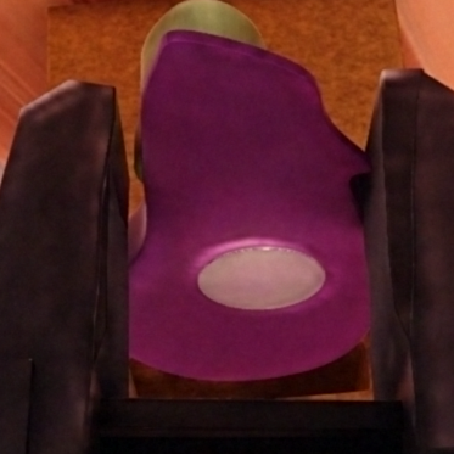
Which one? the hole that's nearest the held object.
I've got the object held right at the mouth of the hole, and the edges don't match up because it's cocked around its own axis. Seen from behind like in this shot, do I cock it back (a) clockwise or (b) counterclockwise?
b
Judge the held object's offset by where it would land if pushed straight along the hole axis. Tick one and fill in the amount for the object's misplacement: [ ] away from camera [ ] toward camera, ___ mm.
Toward camera, 2.3 mm
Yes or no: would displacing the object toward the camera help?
No
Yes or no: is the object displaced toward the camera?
Yes
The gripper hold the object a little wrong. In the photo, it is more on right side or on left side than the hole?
Left side
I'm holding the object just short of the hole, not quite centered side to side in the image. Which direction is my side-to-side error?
Leftward.
